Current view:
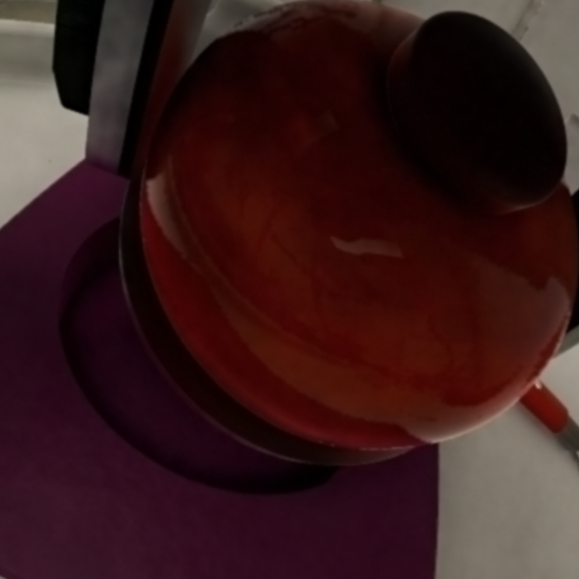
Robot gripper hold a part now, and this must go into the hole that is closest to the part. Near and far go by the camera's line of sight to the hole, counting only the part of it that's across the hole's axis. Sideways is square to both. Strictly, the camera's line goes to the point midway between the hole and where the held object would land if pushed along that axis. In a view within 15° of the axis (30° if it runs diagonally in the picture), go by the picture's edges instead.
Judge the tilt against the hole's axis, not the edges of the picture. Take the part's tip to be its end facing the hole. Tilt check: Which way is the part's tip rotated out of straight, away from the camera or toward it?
The tip is rotated 24° away from the camera.
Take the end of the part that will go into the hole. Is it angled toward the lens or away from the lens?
Away from the lens
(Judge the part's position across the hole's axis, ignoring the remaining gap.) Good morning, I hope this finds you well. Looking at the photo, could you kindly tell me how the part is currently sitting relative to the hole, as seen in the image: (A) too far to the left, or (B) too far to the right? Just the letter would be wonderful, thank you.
B
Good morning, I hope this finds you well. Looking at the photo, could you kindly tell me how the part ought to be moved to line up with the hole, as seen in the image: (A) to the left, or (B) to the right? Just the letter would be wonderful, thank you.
A
